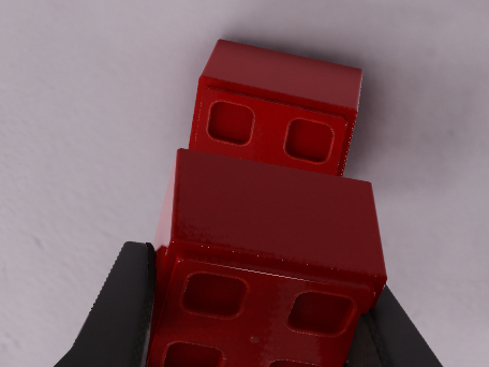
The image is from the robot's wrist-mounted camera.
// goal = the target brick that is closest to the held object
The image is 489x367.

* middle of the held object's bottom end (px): (252, 233)
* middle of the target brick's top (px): (263, 166)
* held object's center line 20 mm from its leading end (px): (254, 333)
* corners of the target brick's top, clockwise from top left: (202, 86), (349, 119), (321, 243), (183, 209)
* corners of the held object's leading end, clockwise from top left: (177, 146), (373, 181), (319, 309), (143, 279)
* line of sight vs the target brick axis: 31°
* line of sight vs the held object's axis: 46°
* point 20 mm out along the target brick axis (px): (246, 221)
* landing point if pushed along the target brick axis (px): (278, 138)
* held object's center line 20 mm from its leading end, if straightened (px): (231, 310)

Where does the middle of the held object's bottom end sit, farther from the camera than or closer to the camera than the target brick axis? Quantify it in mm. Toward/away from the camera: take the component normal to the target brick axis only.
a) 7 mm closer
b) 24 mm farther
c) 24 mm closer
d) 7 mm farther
a

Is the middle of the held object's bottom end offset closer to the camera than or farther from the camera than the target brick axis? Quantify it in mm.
closer, 7 mm

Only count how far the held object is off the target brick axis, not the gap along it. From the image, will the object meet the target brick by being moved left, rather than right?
Yes

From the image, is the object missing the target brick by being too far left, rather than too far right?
No

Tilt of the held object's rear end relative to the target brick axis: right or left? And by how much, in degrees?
right, 12°

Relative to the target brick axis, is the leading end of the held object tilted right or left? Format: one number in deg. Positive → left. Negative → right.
12

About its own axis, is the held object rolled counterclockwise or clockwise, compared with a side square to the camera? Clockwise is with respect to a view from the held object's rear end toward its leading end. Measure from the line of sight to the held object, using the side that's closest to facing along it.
clockwise

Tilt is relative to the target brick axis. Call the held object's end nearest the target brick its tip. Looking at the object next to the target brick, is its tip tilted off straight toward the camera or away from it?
Its tip is tilted off toward the camera.

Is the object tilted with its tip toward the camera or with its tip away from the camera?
It's tilted 10° with its tip toward the camera.

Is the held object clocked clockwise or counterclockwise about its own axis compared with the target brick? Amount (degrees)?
clockwise, 5°

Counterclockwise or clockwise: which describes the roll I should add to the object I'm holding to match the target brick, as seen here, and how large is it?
Counterclockwise, 5°.
